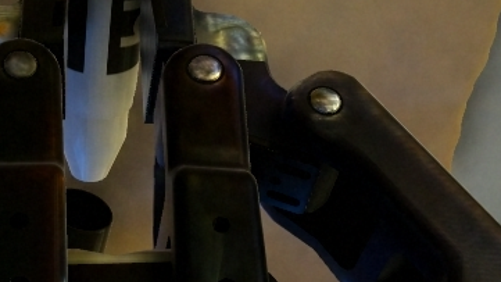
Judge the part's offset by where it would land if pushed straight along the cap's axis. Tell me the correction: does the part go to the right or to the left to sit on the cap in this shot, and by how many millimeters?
To the right, 1.0 millimeters
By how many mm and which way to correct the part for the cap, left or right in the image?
1.0 mm right
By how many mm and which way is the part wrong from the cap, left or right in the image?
1.0 mm left
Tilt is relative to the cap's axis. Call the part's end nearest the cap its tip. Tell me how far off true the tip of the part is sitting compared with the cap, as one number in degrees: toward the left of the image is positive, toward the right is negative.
-13°
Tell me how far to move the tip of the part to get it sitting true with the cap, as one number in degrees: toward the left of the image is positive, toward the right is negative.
13°
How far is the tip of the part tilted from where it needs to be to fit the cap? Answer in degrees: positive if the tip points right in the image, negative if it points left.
+13°
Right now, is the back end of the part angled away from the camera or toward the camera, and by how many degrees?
Toward the camera, 3 degrees
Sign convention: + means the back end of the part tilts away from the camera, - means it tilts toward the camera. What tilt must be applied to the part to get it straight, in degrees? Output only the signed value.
+3
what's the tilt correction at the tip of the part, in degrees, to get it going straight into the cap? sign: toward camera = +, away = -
+3°
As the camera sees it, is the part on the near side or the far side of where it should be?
the near side
